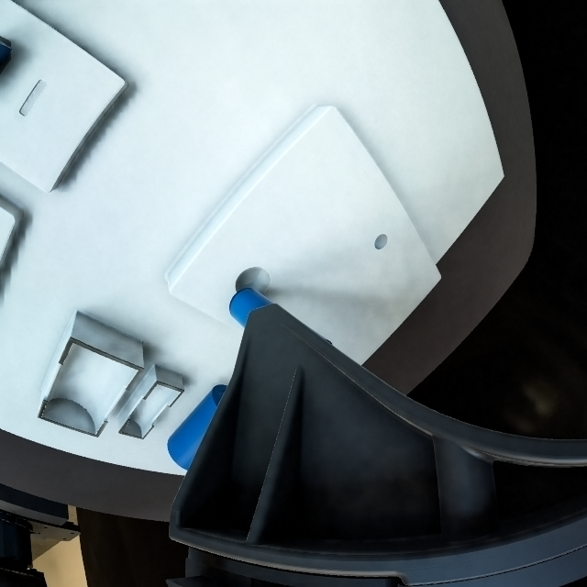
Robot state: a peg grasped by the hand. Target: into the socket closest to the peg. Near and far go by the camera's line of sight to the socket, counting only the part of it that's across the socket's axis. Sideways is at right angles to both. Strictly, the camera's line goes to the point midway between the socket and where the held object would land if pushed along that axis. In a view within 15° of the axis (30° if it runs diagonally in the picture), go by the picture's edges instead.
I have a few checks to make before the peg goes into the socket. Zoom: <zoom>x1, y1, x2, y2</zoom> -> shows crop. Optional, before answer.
<zoom>200, 260, 300, 360</zoom>
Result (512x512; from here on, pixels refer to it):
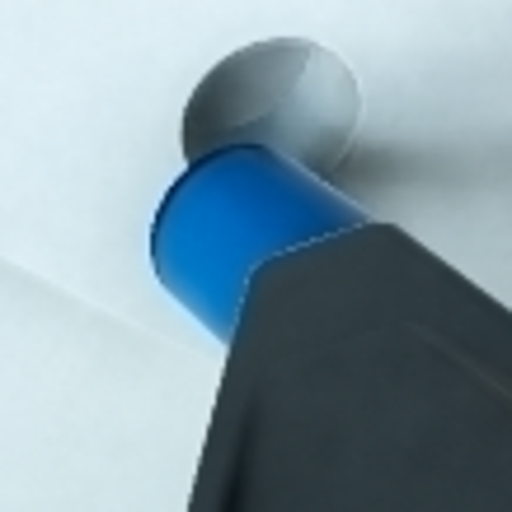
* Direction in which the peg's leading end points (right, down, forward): [-0.59, -0.35, 0.72]
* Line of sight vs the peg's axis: 37°
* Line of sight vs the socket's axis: 35°
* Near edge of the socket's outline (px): [234, 53]
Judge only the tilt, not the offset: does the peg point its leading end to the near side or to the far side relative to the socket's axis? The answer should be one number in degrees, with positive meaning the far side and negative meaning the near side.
+2
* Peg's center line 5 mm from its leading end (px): [257, 249]
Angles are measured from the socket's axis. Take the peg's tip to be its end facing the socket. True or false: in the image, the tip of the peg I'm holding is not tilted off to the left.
False
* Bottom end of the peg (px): [229, 226]
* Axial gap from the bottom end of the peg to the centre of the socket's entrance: 7.6 mm
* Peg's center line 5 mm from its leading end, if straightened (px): [247, 258]
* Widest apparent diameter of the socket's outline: 187 px
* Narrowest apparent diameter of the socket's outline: 151 px
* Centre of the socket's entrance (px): [272, 122]
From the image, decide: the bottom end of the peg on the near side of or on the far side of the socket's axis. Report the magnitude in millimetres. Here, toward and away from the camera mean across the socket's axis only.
Far side, 1.9 mm
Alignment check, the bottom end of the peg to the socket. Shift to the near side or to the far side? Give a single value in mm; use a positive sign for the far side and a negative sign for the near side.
-1.9
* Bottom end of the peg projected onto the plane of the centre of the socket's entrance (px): [205, 181]
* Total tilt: 14°
